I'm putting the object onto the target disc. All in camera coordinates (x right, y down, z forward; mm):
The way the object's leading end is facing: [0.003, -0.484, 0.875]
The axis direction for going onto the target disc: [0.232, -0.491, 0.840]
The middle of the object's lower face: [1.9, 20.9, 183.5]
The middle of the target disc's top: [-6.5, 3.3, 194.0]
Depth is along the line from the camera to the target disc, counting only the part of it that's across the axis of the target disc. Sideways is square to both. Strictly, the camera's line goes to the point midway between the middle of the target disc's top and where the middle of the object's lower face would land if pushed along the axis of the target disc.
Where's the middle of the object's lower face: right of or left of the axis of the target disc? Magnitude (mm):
15 mm right
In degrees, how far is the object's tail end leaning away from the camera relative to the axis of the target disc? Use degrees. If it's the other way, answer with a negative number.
-6
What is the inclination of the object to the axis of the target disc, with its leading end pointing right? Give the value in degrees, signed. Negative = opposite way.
-12
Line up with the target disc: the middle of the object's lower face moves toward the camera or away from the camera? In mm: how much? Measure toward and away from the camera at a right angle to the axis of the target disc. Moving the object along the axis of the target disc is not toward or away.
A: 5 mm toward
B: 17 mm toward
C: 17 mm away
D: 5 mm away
A
